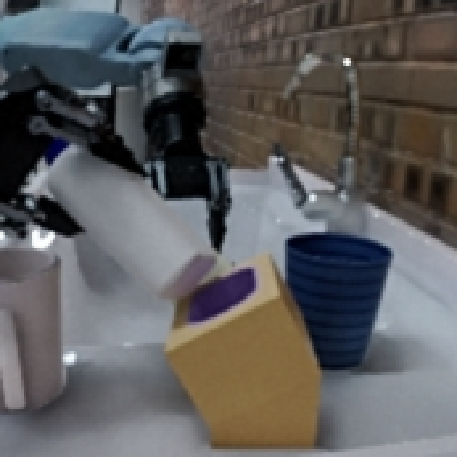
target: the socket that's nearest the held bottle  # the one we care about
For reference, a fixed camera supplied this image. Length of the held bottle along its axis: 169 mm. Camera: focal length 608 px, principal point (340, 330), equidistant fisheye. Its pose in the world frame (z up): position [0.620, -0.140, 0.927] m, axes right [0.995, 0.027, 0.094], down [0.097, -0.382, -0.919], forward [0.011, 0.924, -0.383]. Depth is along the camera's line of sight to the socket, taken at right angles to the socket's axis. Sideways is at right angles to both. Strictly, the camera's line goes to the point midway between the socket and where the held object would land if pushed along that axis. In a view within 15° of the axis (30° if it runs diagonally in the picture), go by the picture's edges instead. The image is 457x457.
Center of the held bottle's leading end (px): (191, 279)
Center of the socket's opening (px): (222, 293)
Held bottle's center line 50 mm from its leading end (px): (138, 226)
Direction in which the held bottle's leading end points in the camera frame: [0.72, 0.69, 0.03]
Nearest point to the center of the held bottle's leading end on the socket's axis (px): (210, 272)
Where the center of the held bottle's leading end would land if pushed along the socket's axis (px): (203, 300)
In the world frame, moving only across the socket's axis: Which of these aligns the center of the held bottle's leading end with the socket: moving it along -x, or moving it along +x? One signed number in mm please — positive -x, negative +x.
-13.6
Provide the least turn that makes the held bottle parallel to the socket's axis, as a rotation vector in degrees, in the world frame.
[13, 24, 9]
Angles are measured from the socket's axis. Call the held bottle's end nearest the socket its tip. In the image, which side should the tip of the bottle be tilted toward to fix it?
Left
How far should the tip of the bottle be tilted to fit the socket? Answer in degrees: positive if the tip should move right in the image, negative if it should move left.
-16°
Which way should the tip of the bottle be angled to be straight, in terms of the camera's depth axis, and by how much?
Away from the camera, 24°
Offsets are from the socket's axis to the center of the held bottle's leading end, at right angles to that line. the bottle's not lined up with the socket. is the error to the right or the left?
to the left
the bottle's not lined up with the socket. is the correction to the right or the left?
to the right
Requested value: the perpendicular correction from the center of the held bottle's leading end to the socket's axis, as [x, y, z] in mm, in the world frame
[13.6, -4.6, 7.4]
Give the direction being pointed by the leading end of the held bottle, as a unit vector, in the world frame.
[0.78, -0.22, -0.58]
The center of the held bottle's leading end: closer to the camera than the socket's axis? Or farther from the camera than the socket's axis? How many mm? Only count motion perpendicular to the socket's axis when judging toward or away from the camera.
Can't tell exactly from this view: somewhere between 8.0 mm closer and 20.0 mm farther. I'd look again from closer, or from another side.
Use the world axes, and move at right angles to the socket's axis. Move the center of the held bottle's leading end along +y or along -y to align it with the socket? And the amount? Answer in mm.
Hard to tell from this view: probably between 10.0 mm -y and 7.0 mm +y. A closer look or another angle would help.
